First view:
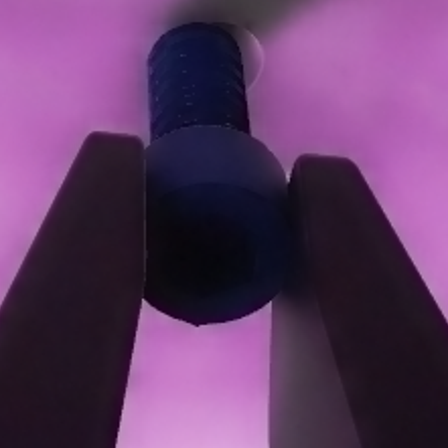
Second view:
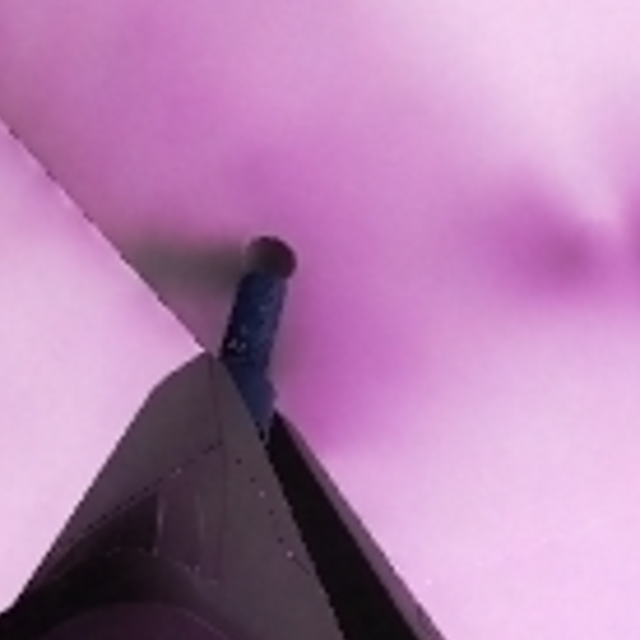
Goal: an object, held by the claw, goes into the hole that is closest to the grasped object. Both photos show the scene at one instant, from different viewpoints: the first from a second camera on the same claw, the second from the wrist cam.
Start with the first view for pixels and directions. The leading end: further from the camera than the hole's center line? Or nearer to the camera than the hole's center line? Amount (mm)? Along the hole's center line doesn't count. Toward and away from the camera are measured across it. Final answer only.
nearer, 3.3 mm
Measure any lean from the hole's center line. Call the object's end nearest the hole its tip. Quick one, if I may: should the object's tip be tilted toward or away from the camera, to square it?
Toward
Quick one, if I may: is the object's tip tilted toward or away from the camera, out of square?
Away
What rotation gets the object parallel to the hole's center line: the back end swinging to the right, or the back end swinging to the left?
right
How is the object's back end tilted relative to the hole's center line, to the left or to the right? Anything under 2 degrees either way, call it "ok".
left
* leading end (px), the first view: (194, 60)
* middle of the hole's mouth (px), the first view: (211, 65)
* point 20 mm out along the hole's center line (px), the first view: (267, 222)
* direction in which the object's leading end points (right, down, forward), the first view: [-0.03, -0.38, 0.92]
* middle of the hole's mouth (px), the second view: (269, 259)
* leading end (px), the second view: (263, 285)
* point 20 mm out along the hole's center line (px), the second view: (238, 337)
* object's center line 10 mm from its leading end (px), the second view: (250, 333)
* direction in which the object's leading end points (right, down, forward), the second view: [0.15, -0.62, 0.77]
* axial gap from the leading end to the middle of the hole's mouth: 2.5 mm
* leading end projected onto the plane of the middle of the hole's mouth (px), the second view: (266, 276)
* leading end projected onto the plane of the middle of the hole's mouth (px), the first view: (188, 42)
